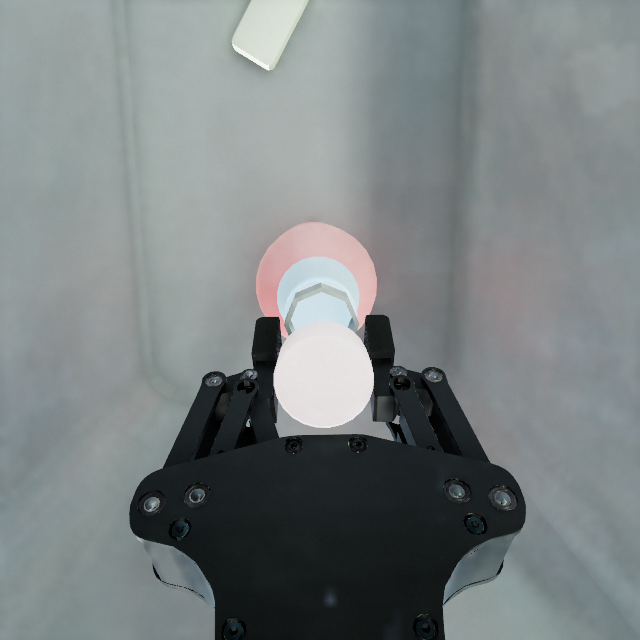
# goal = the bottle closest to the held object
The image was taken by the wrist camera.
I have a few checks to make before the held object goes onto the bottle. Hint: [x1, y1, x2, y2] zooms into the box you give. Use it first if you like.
[220, 220, 450, 450]
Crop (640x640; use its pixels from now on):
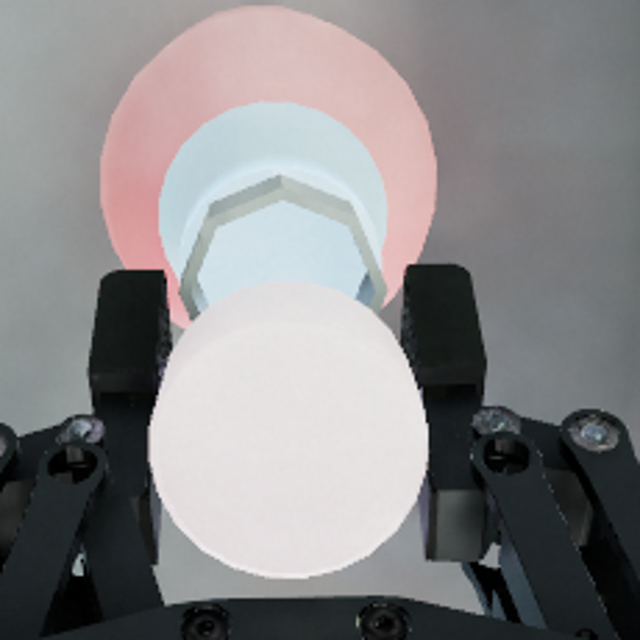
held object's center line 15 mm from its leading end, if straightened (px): [292, 445]
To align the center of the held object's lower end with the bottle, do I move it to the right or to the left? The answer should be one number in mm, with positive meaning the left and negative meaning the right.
0.4
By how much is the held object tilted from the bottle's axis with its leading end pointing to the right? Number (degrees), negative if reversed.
1
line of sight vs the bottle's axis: 12 deg
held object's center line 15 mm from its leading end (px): [288, 446]
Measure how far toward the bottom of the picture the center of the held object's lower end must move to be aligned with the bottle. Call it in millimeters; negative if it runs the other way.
-12.9
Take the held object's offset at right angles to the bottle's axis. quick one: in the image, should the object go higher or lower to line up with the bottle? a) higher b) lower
a
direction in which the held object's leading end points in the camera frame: [0.00, -0.20, 0.98]
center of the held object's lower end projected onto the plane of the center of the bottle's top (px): [286, 397]
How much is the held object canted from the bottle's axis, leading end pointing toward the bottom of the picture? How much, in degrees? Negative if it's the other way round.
0
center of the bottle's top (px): [283, 292]
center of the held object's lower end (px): [287, 405]
